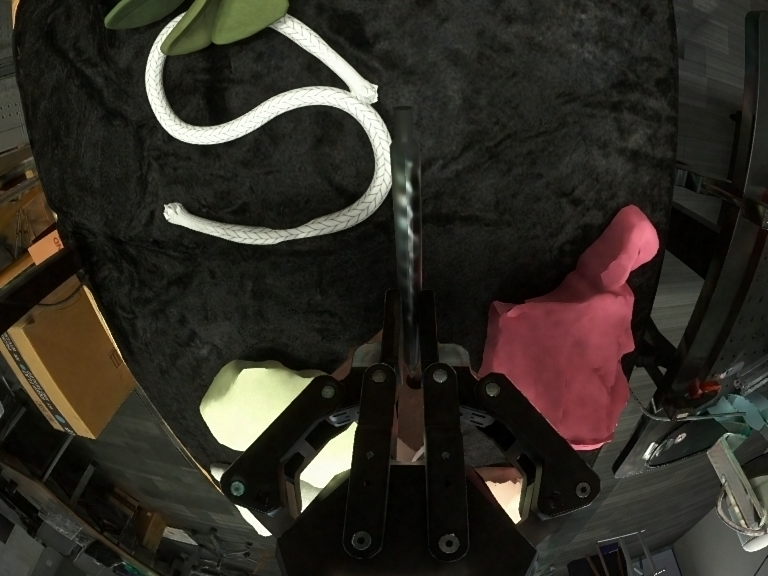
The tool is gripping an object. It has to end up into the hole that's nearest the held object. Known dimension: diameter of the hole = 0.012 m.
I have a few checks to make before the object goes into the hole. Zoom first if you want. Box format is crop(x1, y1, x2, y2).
crop(360, 320, 470, 430)
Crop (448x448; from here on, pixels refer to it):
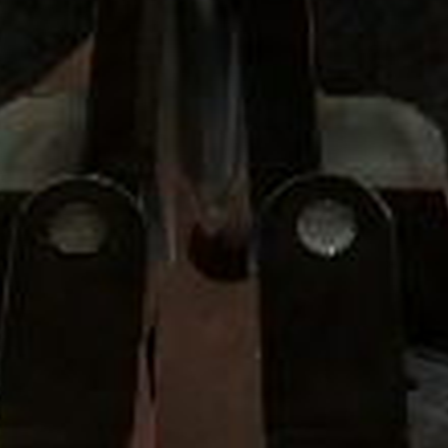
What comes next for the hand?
Tilt the object's rear end 7.6° right and 8.5° closer to the camera, pivoting on its leading end. Shift the object 2.6 mm right and 4.4 mm farther from the camera. Then guide it straight in.
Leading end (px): [212, 229]
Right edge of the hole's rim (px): [266, 255]
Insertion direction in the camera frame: [-0.02, 0.60, 0.80]
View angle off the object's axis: 33.3°
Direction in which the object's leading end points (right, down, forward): [0.07, 0.73, 0.68]
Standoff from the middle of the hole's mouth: 14.5 mm
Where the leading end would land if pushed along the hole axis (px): [203, 268]
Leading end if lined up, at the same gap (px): [237, 206]
